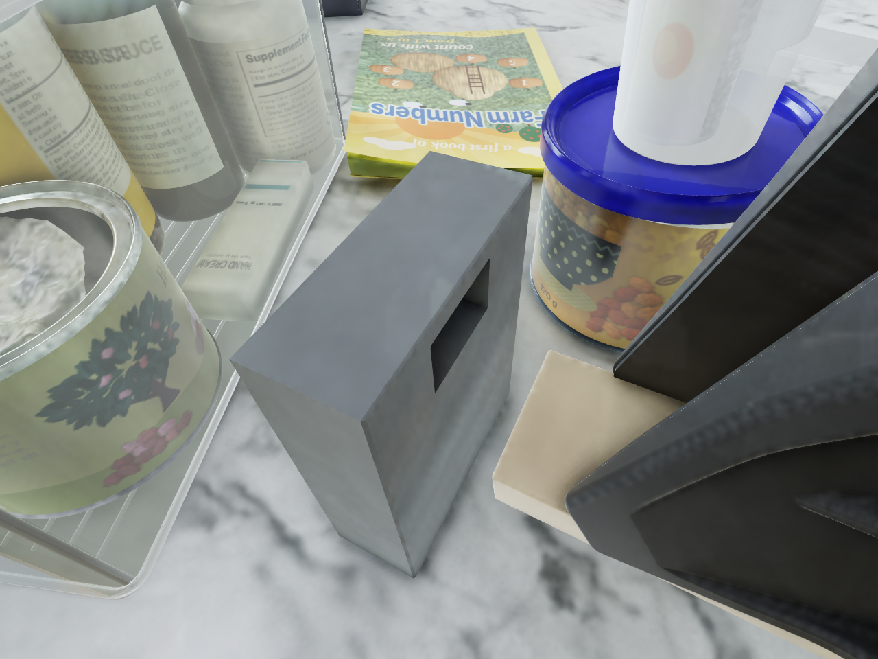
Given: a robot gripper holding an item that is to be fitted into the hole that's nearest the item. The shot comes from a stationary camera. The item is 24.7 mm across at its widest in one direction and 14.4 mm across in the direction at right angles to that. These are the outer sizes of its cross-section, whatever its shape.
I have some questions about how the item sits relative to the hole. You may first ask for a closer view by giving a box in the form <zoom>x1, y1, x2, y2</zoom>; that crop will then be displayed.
<zoom>260, 239, 680, 659</zoom>
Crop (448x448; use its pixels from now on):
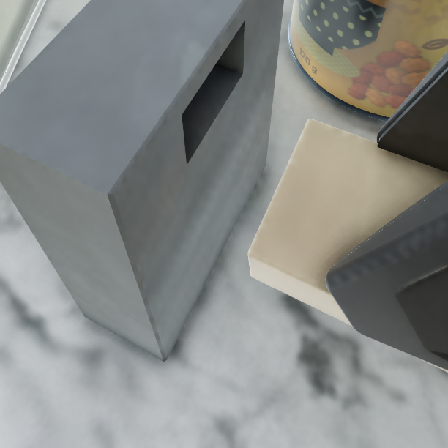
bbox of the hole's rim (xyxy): [181, 19, 245, 165]
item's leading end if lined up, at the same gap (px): [310, 125]

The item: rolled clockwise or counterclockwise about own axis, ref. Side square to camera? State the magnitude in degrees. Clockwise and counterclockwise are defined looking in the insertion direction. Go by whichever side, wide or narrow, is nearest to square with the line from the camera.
19 degrees clockwise

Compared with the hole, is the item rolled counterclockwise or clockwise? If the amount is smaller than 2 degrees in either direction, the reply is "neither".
counterclockwise

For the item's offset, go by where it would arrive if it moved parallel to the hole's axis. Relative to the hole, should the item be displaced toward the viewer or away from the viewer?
Away from the viewer
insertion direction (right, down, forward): [-0.88, -0.33, 0.33]
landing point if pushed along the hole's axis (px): [180, 156]
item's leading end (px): [278, 197]

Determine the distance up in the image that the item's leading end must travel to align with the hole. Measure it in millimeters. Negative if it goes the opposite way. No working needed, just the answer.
13.4
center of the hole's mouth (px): [216, 91]
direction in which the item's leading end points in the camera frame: [-0.88, -0.33, 0.33]
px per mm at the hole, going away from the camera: 1.6
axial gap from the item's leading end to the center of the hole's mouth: 18.5 mm
